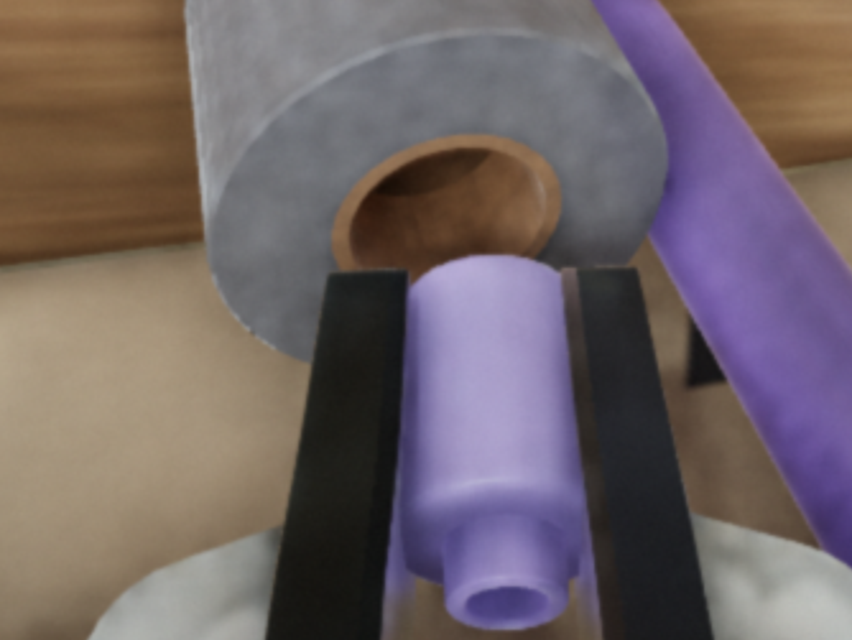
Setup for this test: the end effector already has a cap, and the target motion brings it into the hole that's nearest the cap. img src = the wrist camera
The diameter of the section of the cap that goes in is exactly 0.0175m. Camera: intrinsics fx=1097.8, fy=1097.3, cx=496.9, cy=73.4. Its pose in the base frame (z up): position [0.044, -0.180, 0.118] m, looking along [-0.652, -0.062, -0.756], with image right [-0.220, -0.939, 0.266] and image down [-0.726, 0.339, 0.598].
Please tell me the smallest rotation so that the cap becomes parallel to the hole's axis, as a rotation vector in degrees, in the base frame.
[14, 0, 0]
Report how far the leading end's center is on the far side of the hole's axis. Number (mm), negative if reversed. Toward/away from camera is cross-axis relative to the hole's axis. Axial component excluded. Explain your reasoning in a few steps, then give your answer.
Leading end at [490, 307], hole at [449, 224]
Gap along the axis ≈ 16.2 mm
Pushed straight in, it lands at [448, 184]
Its miss has a component of 38.3 px toward the camera
Scale that way ≈ 6.84 px/mm
Offset = 38.3 / 6.84 = 5.6 mm
So: -5.6
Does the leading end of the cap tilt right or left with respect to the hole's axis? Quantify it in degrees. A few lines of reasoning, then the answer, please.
Leading end at [490, 307]
20 mm back along its center line: [498, 527]
If it were straight, that would be at [560, 510]
The difference has a component of 64.4 px left
At about 13.41 px/mm, that's 64.4 / 13.41 = 4.8 mm
Its back end leans asin(4.8 / 20) = 14° that way, so its leading end points right
So: 14° right
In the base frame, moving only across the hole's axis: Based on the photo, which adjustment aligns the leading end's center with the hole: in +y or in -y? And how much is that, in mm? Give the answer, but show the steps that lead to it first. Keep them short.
Move right ≈ -1.2 mm, along [-0.03, -1.00, 0.00]
Move away from the camera ≈ 5.6 mm, along [-1.00, 0.03, 0.00]
y: -1.2 × -1.0 + 5.6 × 0.03 = 1.4 mm
So: 1.4 mm +y
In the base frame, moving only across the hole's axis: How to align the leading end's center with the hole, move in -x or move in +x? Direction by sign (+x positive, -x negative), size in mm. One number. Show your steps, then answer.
Move right ≈ -1.2 mm, along [-0.03, -1.00, 0.00]
Move away from the camera ≈ 5.6 mm, along [-1.00, 0.03, 0.00]
x: -1.2 × -0.03 + 5.6 × -1.0 = -5.6 mm
So: -5.6
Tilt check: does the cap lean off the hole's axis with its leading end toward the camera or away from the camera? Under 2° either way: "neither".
neither
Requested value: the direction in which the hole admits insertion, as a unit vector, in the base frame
[0.00, 0.00, -1.00]
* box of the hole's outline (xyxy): [349, 147, 545, 294]
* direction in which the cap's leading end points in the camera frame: [-0.03, -0.67, 0.74]
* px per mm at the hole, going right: 9.7
